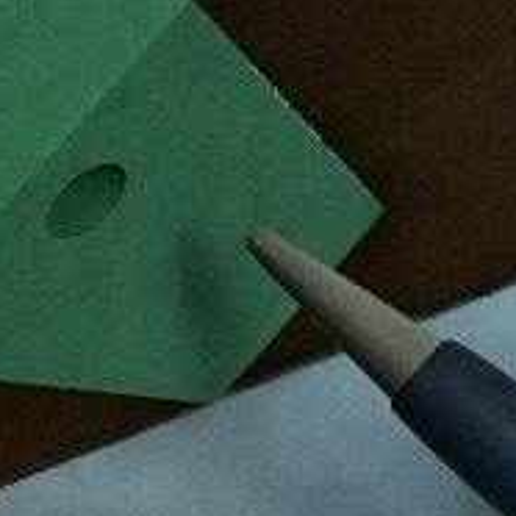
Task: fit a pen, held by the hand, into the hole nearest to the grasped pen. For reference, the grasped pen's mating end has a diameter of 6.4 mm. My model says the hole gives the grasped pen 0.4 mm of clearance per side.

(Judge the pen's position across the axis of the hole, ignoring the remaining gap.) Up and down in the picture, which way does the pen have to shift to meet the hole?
Down
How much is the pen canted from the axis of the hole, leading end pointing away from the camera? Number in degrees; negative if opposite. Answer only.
-10
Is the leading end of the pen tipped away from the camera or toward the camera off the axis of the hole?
toward
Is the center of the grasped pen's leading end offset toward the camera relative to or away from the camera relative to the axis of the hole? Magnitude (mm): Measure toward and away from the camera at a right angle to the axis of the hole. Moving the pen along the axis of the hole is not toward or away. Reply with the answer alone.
3.0 mm away
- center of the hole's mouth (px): (87, 201)
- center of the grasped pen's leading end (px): (248, 232)
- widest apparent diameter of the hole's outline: 99 px
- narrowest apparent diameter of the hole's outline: 50 px
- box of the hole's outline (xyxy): [44, 163, 126, 239]
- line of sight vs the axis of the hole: 64 deg
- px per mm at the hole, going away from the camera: 7.1
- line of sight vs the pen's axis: 80 deg
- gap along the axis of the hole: 8.7 mm
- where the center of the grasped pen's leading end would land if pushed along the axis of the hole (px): (158, 157)
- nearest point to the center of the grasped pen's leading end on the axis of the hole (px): (182, 279)
